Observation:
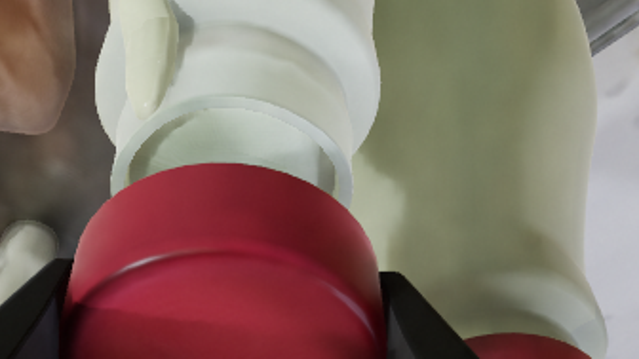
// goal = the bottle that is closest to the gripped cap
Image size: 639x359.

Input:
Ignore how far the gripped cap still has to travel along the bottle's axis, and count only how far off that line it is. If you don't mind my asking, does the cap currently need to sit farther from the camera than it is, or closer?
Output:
closer
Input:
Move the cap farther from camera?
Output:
No
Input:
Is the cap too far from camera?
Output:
Yes
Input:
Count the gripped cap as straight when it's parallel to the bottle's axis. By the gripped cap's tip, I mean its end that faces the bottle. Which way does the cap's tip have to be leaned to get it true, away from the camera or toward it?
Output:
Toward
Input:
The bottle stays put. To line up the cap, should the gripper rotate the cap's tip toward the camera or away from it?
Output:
Rotate the tip 2.0° toward the camera.
